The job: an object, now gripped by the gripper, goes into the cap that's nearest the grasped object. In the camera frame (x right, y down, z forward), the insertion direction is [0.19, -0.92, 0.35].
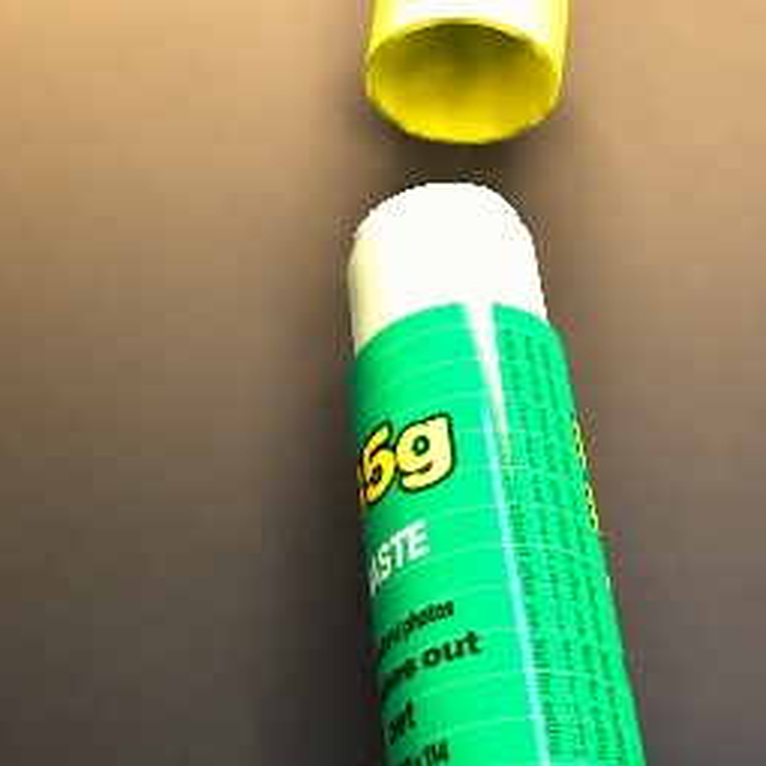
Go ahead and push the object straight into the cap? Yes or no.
No. Swing the object's rear end 12° to the left and 10° further from the camera, pivoting on its leading end. Move the object 0.9 mm further from the camera. Then guide it straight in.

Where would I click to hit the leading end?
(435, 240)

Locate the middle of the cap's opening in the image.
(460, 85)

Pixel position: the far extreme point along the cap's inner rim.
(452, 140)

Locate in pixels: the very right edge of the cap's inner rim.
(550, 93)

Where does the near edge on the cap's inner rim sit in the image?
(469, 23)

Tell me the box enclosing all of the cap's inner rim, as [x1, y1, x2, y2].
[372, 22, 551, 140]

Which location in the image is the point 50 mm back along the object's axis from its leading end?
(477, 524)

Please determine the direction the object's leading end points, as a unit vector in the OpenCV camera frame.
[-0.01, -0.85, 0.53]

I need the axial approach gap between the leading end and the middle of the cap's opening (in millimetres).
29.4 mm

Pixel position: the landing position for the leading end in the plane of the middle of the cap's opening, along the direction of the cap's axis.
(458, 81)

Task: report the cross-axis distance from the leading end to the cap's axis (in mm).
0.9 mm
